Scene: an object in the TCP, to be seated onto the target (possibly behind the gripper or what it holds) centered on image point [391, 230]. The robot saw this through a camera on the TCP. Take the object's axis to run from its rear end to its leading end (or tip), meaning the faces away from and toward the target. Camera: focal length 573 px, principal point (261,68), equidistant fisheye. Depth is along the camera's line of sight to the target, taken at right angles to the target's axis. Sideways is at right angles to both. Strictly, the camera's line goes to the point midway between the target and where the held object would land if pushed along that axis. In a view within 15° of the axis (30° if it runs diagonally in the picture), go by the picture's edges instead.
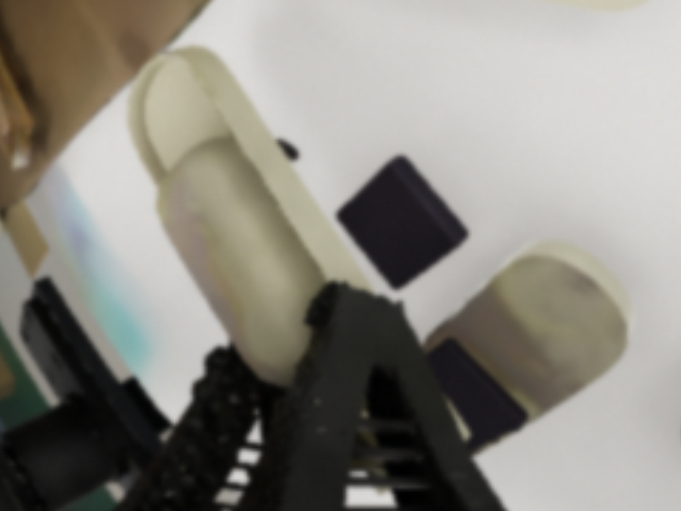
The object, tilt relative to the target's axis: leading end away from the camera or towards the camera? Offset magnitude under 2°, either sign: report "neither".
neither
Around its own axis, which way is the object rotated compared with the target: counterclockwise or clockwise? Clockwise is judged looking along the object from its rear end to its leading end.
clockwise
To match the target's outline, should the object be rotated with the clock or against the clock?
against
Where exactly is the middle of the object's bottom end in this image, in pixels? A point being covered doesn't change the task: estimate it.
(296,276)
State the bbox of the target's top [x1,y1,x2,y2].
[331, 159, 460, 294]
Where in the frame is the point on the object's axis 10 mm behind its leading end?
(263,298)
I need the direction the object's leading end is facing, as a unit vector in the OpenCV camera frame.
[0.68, -0.19, 0.71]
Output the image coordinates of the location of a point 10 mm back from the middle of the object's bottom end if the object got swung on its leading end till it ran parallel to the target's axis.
(262,297)
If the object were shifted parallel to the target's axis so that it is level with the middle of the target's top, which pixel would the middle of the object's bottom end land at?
(382,216)
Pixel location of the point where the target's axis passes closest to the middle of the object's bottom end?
(307,293)
